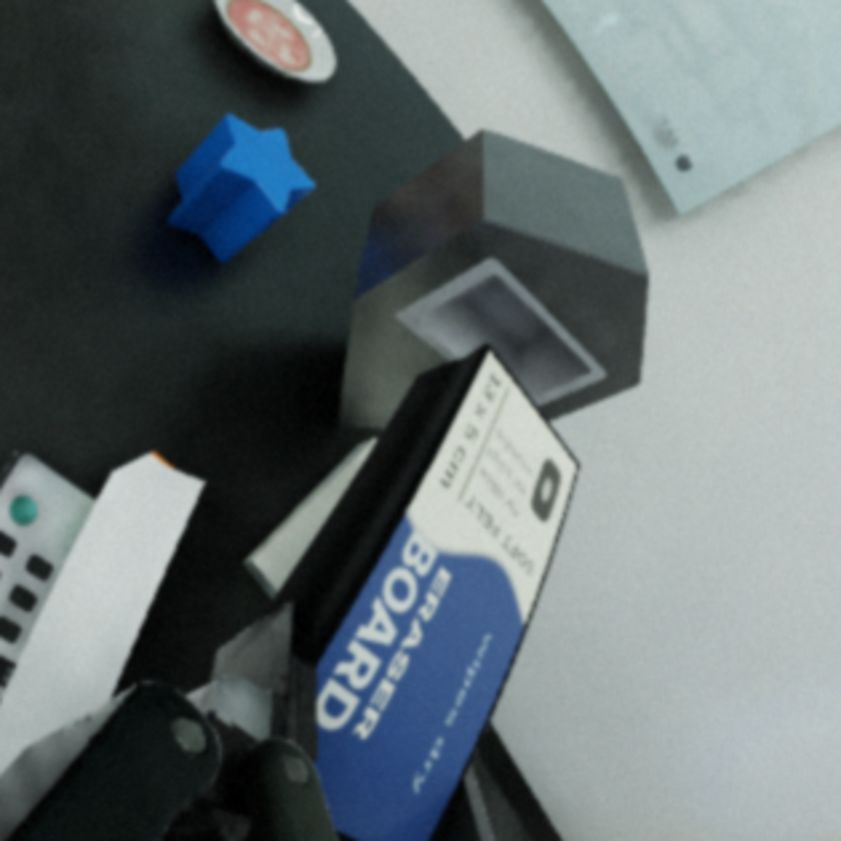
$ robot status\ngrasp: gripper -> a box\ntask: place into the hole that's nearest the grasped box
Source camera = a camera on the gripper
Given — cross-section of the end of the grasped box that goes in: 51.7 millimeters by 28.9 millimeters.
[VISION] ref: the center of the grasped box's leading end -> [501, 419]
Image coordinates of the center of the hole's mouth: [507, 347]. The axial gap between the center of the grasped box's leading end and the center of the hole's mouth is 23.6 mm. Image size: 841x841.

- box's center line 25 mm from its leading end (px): [475, 478]
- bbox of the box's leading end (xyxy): [417, 339, 582, 484]
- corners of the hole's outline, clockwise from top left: [412, 320], [495, 273], [593, 371], [515, 405]
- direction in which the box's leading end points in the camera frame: [0.45, -0.57, 0.69]
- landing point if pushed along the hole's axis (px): [502, 359]
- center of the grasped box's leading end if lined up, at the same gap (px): [507, 407]

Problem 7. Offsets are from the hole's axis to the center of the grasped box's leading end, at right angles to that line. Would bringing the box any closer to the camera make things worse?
No

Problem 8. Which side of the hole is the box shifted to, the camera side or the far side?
The far side, 6.2 mm.

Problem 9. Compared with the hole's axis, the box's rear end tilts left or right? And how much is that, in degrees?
15° left

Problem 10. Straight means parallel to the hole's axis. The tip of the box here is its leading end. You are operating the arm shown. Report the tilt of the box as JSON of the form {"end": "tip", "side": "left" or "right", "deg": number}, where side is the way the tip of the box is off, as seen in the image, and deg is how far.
{"end": "tip", "side": "right", "deg": 15}

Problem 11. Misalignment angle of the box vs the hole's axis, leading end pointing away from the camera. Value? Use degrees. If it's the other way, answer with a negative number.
12

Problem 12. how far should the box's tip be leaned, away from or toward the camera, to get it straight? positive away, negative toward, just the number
-12°
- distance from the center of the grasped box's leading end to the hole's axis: 6.5 mm
